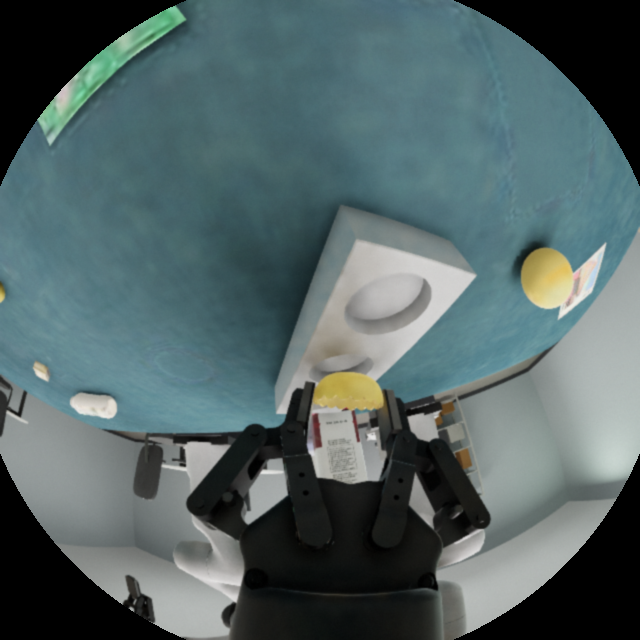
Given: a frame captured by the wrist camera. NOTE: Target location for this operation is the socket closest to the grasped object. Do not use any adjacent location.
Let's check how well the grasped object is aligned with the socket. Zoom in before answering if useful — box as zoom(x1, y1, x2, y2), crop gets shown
zoom(280, 300, 410, 430)
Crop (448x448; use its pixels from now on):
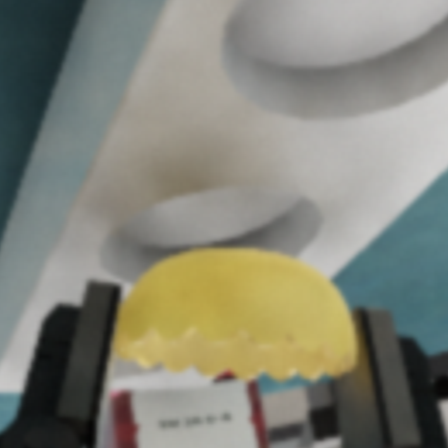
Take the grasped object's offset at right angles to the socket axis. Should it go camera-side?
No.
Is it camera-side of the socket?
Yes.
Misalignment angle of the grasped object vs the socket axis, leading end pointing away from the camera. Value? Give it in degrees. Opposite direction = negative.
-7
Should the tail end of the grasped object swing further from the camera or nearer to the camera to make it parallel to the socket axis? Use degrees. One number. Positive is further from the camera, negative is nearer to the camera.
-7
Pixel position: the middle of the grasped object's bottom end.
x=240, y=265
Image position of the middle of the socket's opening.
x=211, y=244
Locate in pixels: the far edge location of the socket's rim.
x=221, y=285
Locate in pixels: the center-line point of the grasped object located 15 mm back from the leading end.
x=235, y=338
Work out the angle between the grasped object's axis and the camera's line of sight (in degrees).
75 degrees
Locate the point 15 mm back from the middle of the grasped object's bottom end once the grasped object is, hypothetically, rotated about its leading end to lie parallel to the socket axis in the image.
x=255, y=335
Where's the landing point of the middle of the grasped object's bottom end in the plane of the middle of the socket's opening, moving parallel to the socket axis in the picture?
x=229, y=210
